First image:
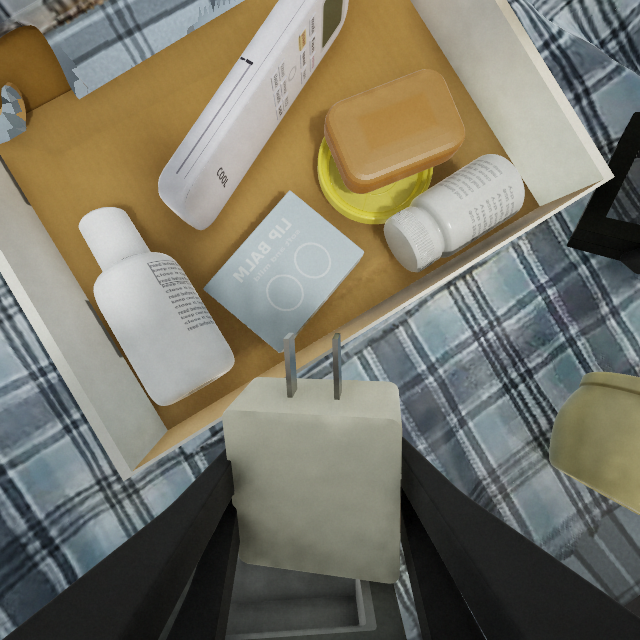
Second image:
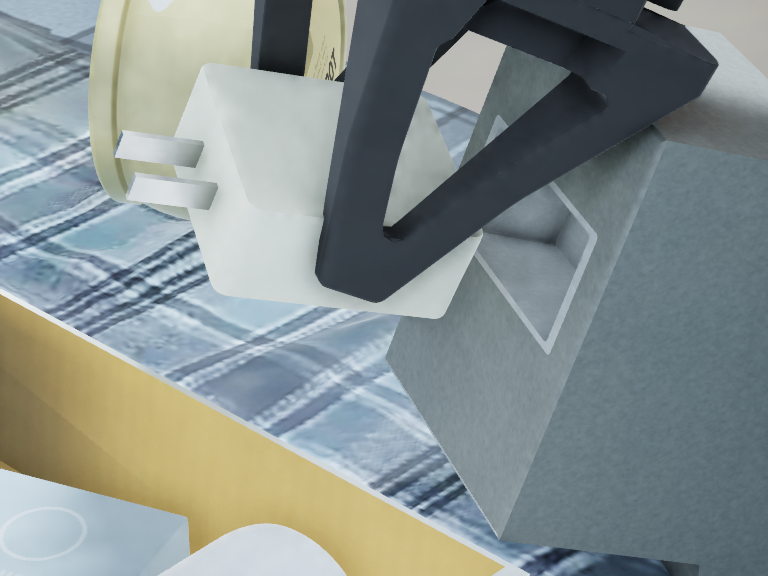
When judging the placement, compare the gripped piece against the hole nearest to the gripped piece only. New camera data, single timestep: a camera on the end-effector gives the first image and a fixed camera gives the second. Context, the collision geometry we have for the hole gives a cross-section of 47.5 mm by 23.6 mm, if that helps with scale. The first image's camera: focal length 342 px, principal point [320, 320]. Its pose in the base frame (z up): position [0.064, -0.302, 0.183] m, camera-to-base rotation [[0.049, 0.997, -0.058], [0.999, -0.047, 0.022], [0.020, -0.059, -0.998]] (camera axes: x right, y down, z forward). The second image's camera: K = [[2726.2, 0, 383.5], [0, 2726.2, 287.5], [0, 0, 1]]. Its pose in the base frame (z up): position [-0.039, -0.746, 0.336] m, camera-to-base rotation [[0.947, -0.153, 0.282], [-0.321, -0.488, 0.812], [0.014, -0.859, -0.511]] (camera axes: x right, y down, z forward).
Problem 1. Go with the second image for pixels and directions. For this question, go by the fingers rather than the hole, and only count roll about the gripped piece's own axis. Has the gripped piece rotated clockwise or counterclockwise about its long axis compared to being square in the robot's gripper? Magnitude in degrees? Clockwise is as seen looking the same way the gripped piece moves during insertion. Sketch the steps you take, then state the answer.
Across its leading end, its midline runs from [417, 246] to [456, 163]
Square in the fingers, that would run from [420, 252] to [453, 157]
So it's rolled about 11° clockwise
Answer: clockwise, 11°
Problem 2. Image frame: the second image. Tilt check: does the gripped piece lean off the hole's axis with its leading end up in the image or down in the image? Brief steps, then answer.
Leading end at [436, 205]
50 mm back along its center line: [201, 174]
If it were straight, that would be at [205, 163]
The difference has a component of 11.7 px down in the image
At about 5.26 px/mm, that's 11.7 / 5.26 = 2.2 mm
Its tail end leans asin(2.2 / 50) = 3° that way, so its leading end points up in the image
Answer: up
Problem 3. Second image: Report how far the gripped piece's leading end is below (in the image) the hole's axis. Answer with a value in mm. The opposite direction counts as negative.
-2.0
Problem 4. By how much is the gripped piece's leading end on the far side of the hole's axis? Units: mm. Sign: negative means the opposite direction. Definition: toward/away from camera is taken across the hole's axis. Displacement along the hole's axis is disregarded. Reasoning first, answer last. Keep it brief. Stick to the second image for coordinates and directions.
The second image: leading end at [436, 205], hole at [522, 231]
The first image: leading end at [322, 541], hole at [283, 586]
Let g be the gap along the axis, d the offset away from the second image's camera, and s the offset downward in the second image
s ≈ -2.0 mm
In the second image it looks 17.6 mm out along the axis: 0.88 g + 0.48 d = 17.6
In the first image it looks 13.0 mm across the axis (right is positive): 0.97 d - 0.24 s = 13.0
Solving: g = 13.0 mm, d = 12.9 mm
Answer: +12.9
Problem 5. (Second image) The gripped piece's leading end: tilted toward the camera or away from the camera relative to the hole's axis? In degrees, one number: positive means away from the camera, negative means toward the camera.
-1
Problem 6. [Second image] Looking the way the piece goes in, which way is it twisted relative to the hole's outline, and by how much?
Clockwise, 12°
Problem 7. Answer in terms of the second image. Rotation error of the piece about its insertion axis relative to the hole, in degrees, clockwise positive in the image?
+12
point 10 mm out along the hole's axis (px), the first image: [280, 562]
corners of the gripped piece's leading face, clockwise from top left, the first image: [264, 507], [395, 521], [397, 586], [240, 564]
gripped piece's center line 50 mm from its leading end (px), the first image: [314, 391]
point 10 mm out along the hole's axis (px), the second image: [477, 223]
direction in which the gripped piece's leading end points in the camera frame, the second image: [0.90, 0.10, 0.42]
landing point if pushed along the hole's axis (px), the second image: [493, 215]
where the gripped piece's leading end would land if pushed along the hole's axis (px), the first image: [323, 573]
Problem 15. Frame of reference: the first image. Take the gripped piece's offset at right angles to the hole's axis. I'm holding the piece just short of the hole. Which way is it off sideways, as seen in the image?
Right.
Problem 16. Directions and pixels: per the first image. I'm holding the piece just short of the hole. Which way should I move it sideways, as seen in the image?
Left.
